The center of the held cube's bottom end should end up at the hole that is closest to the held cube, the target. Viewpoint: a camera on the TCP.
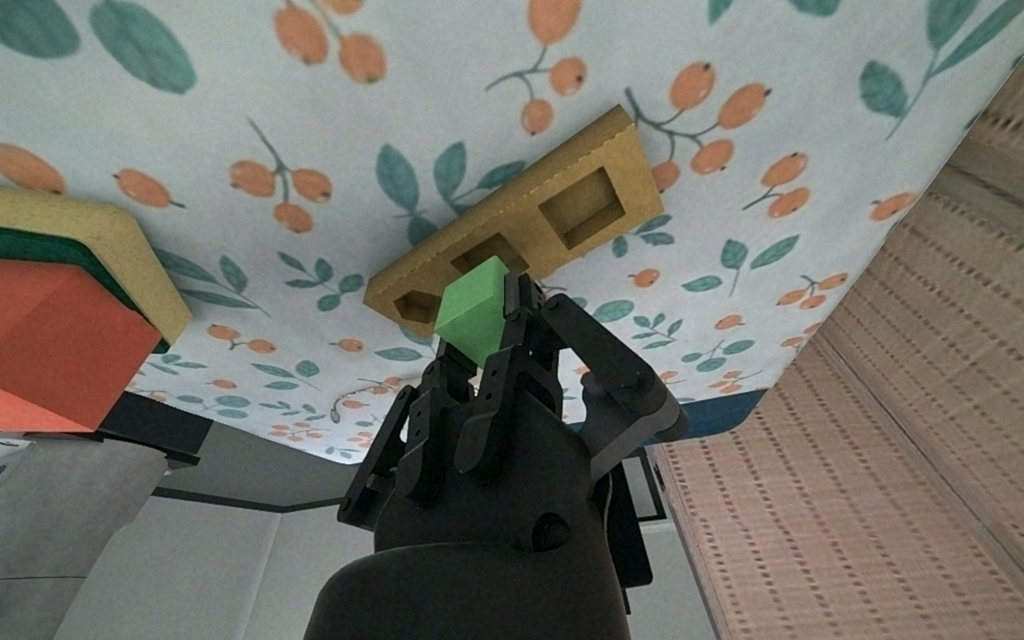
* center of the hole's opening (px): (491, 266)
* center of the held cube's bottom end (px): (489, 293)
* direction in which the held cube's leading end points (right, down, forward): [-0.01, -0.64, 0.77]
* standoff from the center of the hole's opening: 26.4 mm
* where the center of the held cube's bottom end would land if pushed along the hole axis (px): (488, 263)
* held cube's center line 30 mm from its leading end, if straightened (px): (491, 334)
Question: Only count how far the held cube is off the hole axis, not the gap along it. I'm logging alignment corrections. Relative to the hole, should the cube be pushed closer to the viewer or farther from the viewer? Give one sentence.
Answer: It should be pushed farther from the viewer.
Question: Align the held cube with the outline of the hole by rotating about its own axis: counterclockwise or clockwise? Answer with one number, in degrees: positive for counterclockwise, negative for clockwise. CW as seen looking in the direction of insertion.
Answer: -2
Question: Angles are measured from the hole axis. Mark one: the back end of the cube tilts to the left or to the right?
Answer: left
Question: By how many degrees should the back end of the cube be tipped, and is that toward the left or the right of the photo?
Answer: 4°, toward the right.
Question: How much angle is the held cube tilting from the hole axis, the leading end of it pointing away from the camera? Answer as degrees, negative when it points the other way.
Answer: 12
